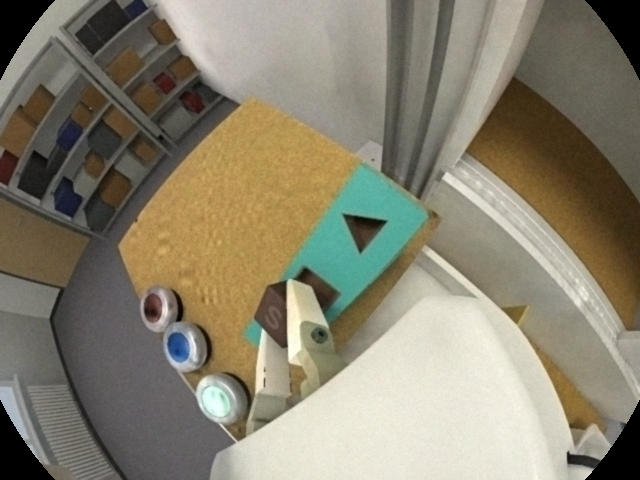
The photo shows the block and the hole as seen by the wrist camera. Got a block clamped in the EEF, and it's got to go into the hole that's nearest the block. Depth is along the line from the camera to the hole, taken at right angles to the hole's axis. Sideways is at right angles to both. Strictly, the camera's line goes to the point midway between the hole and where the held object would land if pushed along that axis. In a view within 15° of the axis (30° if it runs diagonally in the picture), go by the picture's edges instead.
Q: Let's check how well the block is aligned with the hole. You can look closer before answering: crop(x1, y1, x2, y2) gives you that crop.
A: crop(230, 250, 370, 390)
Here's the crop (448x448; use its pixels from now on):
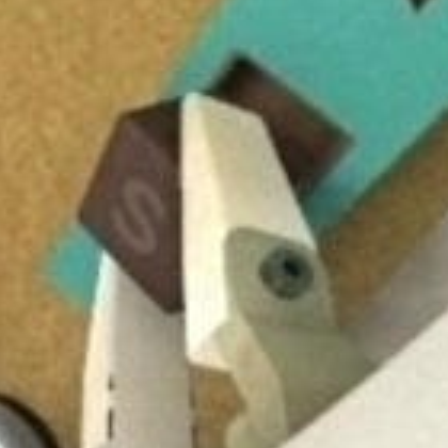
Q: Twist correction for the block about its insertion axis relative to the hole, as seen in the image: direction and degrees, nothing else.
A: clockwise 10°
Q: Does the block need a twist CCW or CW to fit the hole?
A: It needs a 10° twist CW.
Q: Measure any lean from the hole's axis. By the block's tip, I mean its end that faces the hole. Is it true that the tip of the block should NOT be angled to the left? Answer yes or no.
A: no
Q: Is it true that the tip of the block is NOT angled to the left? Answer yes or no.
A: yes
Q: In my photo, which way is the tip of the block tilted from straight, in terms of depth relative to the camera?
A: Away from the camera
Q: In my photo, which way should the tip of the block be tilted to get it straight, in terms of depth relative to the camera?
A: Toward the camera
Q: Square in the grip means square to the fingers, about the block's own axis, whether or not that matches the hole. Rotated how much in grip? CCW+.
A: +7°
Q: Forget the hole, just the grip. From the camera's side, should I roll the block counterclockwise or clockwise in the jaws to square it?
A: clockwise
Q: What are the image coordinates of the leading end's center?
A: (235, 178)
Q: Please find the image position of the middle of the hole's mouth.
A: (259, 140)
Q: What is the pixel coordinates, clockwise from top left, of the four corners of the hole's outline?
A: (238, 52), (351, 140), (278, 219), (175, 139)
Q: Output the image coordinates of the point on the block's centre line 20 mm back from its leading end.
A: (179, 202)
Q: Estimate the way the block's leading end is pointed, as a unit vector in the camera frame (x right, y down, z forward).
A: [0.54, -0.05, 0.84]
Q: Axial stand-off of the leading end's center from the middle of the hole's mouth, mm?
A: 16.5 mm
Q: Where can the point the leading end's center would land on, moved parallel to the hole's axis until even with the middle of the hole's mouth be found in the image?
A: (261, 142)
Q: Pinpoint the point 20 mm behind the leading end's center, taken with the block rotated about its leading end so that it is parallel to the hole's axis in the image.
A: (199, 229)
